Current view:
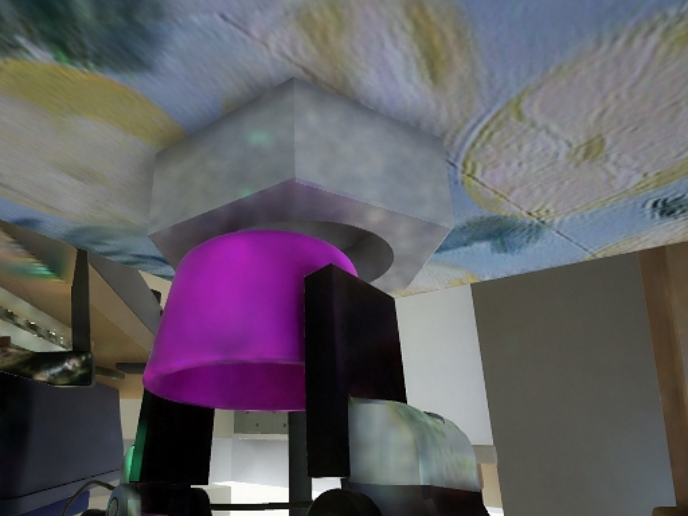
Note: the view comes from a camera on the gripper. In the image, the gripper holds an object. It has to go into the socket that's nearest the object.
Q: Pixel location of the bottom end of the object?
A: (266, 272)
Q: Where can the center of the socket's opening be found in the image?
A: (296, 267)
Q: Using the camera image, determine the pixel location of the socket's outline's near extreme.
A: (300, 220)
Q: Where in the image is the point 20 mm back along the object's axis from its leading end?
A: (265, 339)
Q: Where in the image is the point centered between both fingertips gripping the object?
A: (252, 313)
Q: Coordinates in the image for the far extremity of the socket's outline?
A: (294, 297)
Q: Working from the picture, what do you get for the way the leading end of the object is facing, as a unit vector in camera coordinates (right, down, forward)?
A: [0.02, -0.92, 0.39]
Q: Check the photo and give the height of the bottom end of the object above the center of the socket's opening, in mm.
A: 7.1
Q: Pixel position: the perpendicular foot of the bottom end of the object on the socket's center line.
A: (296, 288)
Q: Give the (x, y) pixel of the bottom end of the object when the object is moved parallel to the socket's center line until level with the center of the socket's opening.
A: (266, 250)
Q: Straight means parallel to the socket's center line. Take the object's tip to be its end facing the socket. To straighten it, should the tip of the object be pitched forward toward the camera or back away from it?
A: The tip should be pitched forward toward the camera.
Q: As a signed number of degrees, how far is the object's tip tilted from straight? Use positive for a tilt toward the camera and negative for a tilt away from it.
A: -6.3°
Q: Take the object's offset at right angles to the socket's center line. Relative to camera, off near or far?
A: Near
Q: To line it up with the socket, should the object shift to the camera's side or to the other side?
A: the other side
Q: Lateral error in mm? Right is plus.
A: -9.1 mm
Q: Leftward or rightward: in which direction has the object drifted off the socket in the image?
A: Leftward
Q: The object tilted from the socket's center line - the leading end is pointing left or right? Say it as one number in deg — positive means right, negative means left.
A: 0.0
